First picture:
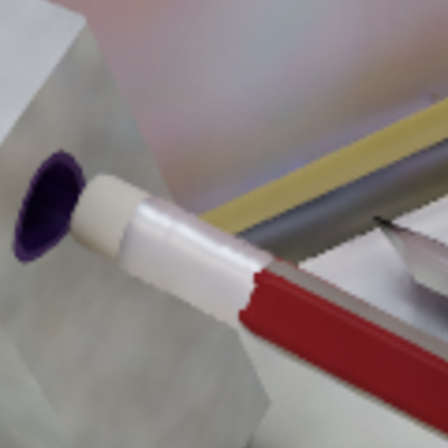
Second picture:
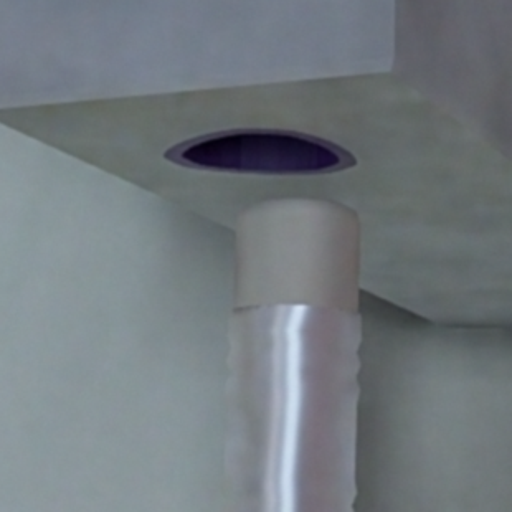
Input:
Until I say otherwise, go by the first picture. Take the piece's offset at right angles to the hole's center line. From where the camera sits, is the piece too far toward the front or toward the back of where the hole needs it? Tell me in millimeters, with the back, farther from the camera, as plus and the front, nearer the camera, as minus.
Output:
+2 mm

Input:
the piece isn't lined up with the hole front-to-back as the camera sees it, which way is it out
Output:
back, away from the camera

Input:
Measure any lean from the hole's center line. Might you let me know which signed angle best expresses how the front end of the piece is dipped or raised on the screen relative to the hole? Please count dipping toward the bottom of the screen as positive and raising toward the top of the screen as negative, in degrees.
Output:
-3°

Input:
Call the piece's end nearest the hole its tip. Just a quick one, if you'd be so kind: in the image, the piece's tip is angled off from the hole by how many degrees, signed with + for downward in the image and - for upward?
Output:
-3°

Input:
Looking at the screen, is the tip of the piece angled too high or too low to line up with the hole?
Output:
Too high

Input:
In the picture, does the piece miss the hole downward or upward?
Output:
It misses upward in the picture.

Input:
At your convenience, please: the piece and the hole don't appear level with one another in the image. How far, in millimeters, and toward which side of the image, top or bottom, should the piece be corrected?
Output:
Toward the bottom, 2 mm

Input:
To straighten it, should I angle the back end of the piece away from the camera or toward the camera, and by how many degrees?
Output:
Toward the camera, 2 degrees
